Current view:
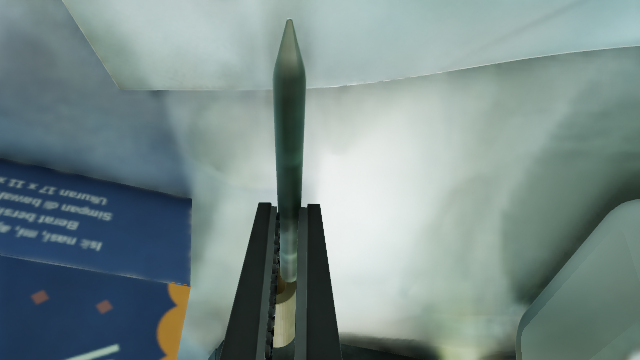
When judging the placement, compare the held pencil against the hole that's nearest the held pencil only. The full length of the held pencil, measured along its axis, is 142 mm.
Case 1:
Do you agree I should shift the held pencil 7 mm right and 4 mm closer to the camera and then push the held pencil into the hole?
No. That move goes the wrong way. Tilt the held pencil's back end 9° farther from the camera, pivoting on its leading end. Shift the held pencil 7 mm left and 4 mm closer to the camera. Then slide it straight in.
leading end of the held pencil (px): [289, 274]
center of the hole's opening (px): [275, 284]
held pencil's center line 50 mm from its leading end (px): [289, 224]
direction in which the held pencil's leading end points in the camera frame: [-0.06, 0.55, 0.84]
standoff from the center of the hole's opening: 1 mm
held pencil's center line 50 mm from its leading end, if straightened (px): [288, 206]
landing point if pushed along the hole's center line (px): [289, 275]
